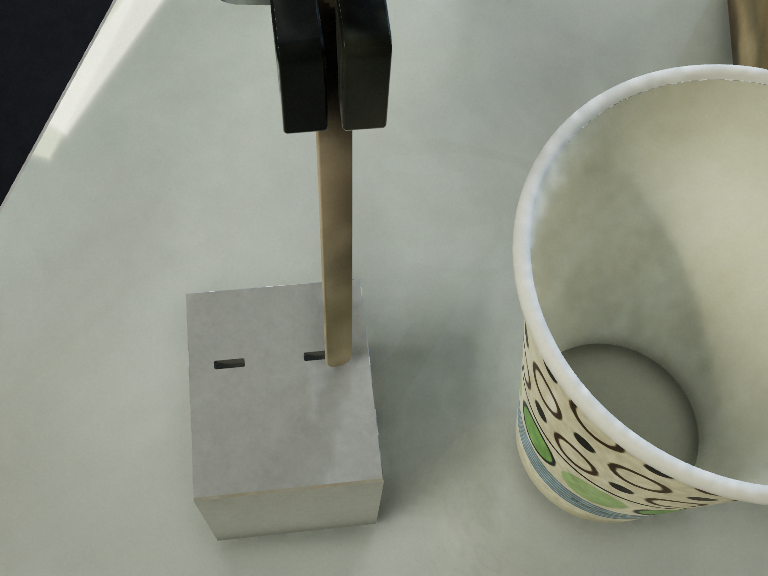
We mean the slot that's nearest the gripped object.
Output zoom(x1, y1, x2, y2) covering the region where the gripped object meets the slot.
zoom(280, 300, 390, 410)
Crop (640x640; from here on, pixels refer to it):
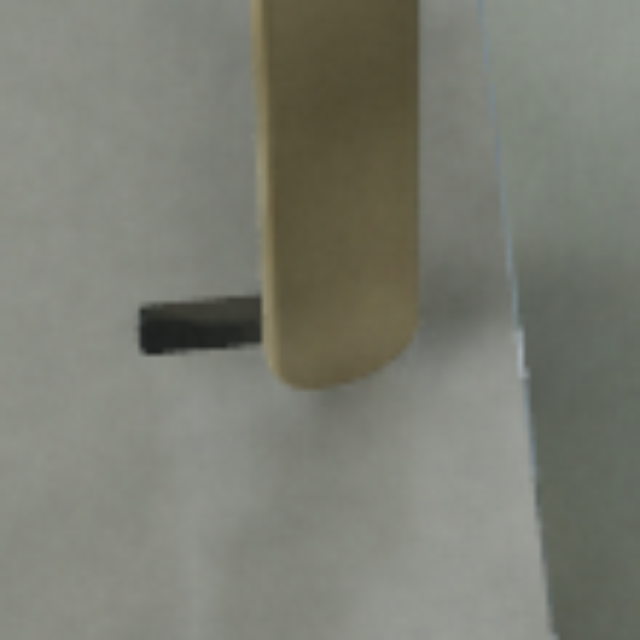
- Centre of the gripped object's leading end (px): (343, 372)
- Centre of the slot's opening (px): (226, 322)
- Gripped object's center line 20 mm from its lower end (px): (337, 102)
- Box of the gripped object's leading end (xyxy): [276, 342, 409, 402]
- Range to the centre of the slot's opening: 23.8 cm
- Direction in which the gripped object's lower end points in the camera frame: [-0.03, 0.57, 0.82]
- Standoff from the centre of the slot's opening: 1 mm
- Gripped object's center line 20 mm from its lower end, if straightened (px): (344, 191)
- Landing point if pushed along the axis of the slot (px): (343, 377)
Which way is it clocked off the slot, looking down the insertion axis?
Counterclockwise
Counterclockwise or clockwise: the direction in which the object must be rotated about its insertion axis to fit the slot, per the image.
clockwise
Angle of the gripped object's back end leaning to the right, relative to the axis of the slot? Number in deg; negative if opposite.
0
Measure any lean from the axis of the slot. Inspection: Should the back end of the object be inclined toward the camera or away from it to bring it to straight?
The back end should be inclined 11° toward the camera.
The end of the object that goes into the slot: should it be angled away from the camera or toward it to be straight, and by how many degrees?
Away from the camera, 11°
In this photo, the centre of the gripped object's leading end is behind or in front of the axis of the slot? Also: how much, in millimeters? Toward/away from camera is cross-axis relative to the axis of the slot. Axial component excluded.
In front, 3 mm
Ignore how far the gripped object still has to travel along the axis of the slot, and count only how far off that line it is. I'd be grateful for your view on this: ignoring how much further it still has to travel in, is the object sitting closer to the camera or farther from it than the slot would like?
closer
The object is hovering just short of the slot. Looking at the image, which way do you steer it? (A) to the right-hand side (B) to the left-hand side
B
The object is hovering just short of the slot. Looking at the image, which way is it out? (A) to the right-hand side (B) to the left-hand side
A
